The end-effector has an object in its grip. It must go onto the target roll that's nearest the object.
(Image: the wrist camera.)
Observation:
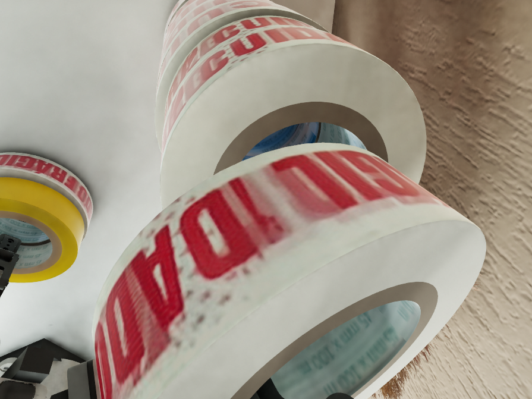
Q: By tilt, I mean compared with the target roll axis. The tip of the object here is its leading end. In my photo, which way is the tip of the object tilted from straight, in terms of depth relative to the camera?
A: Toward the camera
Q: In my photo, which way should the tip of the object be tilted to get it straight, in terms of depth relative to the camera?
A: Away from the camera
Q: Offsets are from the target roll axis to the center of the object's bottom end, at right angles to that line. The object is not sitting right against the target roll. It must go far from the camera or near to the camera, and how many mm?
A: Near to the camera, by 9 mm.
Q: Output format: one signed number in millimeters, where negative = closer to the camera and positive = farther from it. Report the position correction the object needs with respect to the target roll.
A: -9
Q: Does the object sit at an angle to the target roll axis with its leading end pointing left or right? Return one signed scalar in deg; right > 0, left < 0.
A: -12.7
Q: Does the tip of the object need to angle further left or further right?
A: Further right
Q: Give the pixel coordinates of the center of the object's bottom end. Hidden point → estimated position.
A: [277, 290]
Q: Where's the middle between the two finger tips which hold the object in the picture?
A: [157, 366]
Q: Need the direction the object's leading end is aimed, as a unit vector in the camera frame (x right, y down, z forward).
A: [-0.49, -0.60, 0.63]
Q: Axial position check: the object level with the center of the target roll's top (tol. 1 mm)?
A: no
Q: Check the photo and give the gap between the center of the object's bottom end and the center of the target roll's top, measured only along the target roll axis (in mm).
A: 44 mm
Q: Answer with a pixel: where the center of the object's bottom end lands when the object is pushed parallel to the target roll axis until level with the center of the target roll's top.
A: [258, 227]
